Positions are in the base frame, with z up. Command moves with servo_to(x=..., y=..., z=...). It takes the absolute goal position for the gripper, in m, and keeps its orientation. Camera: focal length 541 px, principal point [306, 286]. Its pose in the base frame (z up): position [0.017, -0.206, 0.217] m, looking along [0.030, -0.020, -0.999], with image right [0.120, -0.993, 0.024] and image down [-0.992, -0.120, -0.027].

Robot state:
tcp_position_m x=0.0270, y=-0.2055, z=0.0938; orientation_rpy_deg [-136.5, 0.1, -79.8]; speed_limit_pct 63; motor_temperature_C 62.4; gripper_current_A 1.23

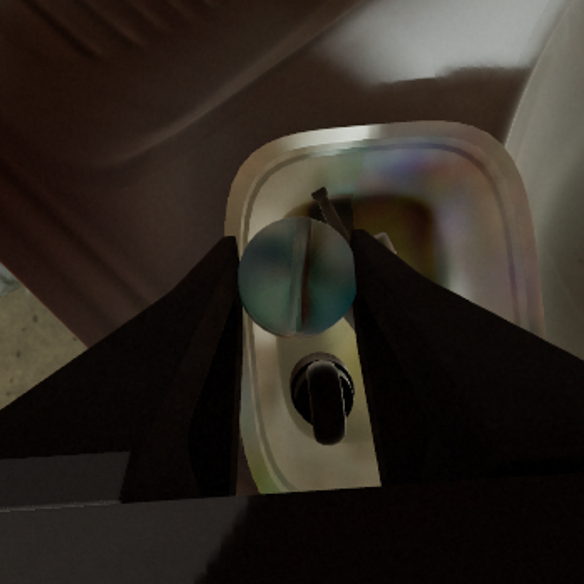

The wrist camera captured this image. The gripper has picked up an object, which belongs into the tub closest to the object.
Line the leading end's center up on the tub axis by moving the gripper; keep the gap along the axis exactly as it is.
servo_to(x=0.0191, y=-0.2335, z=0.0938)

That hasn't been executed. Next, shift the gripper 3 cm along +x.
servo_to(x=0.0570, y=-0.2055, z=0.0938)
